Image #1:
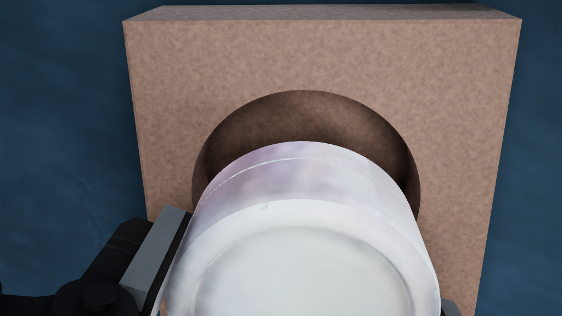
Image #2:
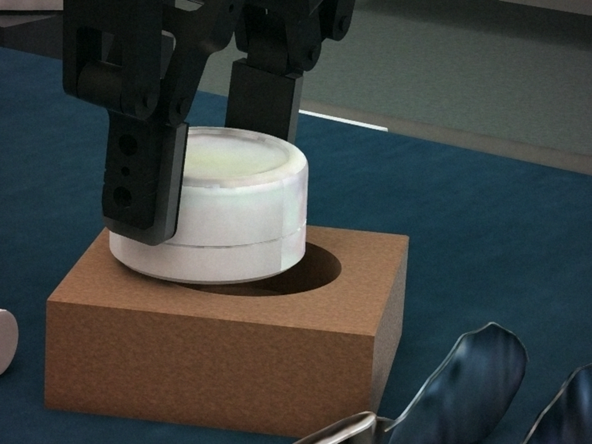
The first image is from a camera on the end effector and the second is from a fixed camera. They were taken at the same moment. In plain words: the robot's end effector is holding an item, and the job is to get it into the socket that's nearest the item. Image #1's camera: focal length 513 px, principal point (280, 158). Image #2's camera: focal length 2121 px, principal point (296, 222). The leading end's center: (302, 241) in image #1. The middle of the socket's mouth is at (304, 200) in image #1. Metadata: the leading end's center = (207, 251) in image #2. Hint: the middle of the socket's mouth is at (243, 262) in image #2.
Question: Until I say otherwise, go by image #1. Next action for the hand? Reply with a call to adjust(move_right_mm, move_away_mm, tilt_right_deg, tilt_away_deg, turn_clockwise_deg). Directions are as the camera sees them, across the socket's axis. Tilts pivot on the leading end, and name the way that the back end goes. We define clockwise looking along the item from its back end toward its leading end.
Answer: adjust(-0.2, -11.3, -1, -1, 0)
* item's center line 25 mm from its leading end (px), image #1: (301, 302)
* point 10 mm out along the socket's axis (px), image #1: (303, 219)
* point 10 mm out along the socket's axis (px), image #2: (244, 231)
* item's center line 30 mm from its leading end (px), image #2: (209, 157)
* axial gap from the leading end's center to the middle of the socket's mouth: 2.1 mm
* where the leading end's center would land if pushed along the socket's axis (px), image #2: (207, 258)
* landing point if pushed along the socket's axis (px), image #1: (302, 237)
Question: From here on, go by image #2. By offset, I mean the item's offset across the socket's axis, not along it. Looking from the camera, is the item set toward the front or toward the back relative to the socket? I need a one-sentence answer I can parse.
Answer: It is set toward the back.
